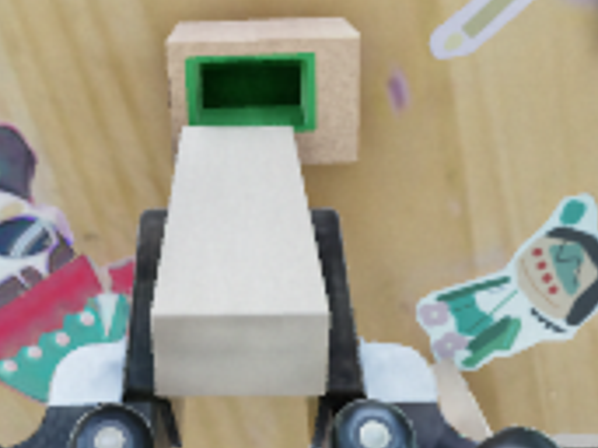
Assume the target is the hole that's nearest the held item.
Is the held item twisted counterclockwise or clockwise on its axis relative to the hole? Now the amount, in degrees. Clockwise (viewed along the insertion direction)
2° clockwise

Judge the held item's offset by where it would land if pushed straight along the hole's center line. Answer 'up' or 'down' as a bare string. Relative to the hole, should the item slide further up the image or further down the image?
up

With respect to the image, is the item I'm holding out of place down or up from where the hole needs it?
down

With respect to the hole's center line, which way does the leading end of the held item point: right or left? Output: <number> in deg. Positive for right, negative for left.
-1

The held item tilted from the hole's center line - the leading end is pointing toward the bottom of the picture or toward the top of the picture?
up

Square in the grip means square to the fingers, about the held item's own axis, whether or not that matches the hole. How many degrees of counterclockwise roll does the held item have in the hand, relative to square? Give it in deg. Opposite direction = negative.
-1
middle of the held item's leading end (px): [237, 155]
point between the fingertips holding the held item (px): [238, 238]
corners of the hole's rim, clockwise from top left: [193, 62], [307, 58], [307, 126], [197, 129]
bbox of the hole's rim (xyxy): [193, 58, 307, 129]
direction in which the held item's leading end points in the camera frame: [0.00, -0.41, 0.91]
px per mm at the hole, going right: 4.3

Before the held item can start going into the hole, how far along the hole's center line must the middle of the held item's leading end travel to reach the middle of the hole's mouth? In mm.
Hard to tell from nearly end-on: roughly 0 to 15 mm. A side view would help.
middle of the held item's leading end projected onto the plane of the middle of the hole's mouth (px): [237, 146]
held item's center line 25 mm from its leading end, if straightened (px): [235, 191]
